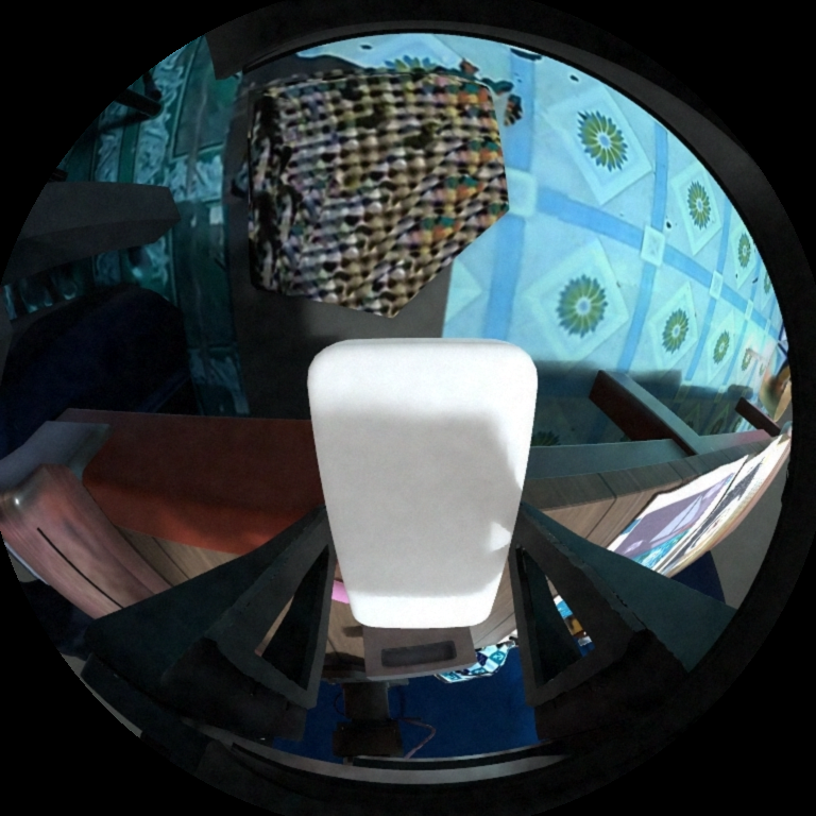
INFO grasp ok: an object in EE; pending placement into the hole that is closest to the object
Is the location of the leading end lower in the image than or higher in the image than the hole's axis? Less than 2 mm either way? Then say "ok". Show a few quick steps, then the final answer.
Leading end at (421, 615), hole at (418, 654)
Gap along the axis ≈ 120.1 mm
Pushed straight in, it lands at (418, 655)
Its miss has a component of 0.6 px toward the bottom of the picture
Scale that way ≈ 1.11 px/mm
Offset = 0.6 / 1.11 = 0.5 mm
So: ok

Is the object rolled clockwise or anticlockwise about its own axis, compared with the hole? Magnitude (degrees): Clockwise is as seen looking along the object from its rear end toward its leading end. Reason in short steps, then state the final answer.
Across its leading end, its midline runs from (366, 614) to (476, 612)
Matched to the hole, that would run from (366, 620) to (474, 607)
So it's rolled about 8° clockwise
So: Clockwise, 8 degrees

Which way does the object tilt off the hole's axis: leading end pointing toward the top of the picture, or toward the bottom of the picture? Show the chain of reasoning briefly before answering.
Leading end at (421, 615)
50 mm back along its center line: (423, 544)
If it were straight, that would be at (423, 571)
The difference has a component of 29.1 px toward the top of the picture
At about 2.56 px/mm, that's 29.1 / 2.56 = 11.4 mm
Its rear end leans asin(11.4 / 50) = 13° that way, so its leading end points toward the bottom of the picture
So: Down

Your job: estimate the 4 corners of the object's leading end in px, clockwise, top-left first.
(368, 601), (473, 600), (478, 626), (364, 627)

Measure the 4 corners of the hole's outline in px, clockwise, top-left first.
(380, 648), (453, 639), (457, 658), (382, 668)

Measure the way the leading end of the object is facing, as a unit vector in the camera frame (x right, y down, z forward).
[0.02, 0.94, 0.33]

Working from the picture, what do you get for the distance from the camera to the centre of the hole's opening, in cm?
26.2 cm

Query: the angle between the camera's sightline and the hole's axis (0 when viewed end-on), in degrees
9 degrees

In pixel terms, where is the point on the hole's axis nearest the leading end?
(421, 614)
